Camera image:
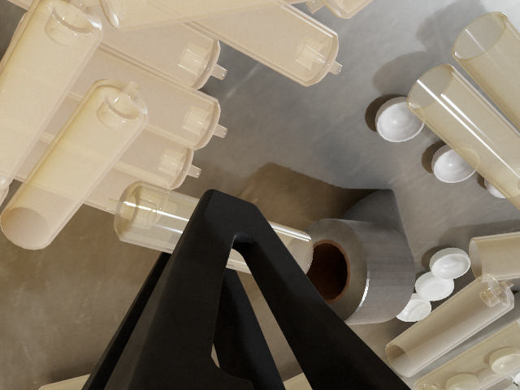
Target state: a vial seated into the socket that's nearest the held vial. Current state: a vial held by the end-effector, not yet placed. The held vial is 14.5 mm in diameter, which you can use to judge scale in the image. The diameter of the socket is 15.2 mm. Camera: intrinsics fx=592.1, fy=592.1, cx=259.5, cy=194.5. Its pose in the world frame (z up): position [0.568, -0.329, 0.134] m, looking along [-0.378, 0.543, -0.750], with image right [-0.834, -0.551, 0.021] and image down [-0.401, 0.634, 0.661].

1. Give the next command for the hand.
Swing the vial's tail end 12 degrees toward the bottom of the picture and 9 degrees to the near side, pivoting on its leading end. Shift the vial 3.5 mm toward the bottom of the picture and 7.1 mm to the near side. Then push it straight in.
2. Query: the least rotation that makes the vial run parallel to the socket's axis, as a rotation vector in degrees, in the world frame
[0, -15, -1]
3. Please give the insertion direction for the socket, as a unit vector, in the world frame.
[-0.91, 0.00, -0.41]
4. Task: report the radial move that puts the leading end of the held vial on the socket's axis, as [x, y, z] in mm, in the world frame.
[-2.9, -3.8, 6.3]
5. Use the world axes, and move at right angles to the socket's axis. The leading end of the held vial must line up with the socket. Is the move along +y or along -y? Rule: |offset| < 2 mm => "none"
-y
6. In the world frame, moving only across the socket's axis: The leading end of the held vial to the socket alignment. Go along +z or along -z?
+z
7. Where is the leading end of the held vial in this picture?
[297, 257]
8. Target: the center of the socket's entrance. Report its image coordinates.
[325, 271]
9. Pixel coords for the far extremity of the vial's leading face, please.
[282, 258]
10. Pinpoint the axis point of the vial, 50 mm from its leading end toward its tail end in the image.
[122, 208]
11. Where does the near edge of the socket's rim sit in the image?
[347, 272]
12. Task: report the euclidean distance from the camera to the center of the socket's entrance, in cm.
15.8 cm
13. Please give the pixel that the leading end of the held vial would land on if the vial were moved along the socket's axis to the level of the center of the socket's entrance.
[306, 258]
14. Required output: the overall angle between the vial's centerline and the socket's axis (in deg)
15 degrees
